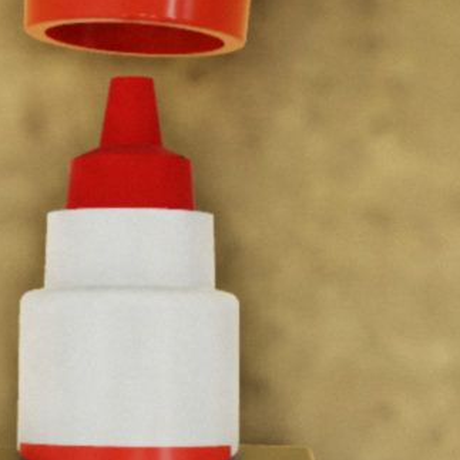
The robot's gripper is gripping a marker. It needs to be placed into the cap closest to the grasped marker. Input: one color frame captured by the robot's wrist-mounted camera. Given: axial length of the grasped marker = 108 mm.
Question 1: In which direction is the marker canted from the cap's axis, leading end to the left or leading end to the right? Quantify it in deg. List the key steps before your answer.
Leading end at (131, 79)
20 mm back along its center line: (129, 349)
If it were straight, that would be at (114, 349)
The difference has a component of 14.9 px to the right
At about 13.39 px/mm, that's 14.9 / 13.39 = 1.1 mm
Its tail end leans asin(1.1 / 20) = 3° that way, so its leading end points to the left
=> Left, 3°

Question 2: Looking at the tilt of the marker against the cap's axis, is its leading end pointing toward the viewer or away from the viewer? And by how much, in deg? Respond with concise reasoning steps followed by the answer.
If it were straight, the marker would be seen about 82° from end-on
It's seen about 82° from end-on
Its tail end leans 82 - 82 = 0°
=> 0°

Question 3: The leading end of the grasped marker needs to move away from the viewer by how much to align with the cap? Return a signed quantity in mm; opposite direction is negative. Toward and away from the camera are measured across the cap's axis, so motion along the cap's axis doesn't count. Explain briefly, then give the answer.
Leading end at (131, 79), cap at (134, 38)
Gap along the axis ≈ 2.9 mm
Pushed straight in, it lands at (134, 39)
Its miss has a component of 1.2 px away from the viewer
Scale that way ≈ 2.25 px/mm
Offset = 1.2 / 2.25 = 0.5 mm
=> -0.5

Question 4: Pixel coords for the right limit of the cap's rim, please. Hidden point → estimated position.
(225, 44)

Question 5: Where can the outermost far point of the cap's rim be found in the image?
(133, 53)

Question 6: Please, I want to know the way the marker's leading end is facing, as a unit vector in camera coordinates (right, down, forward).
[0.01, -1.00, -0.05]

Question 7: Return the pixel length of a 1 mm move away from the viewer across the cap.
2.3
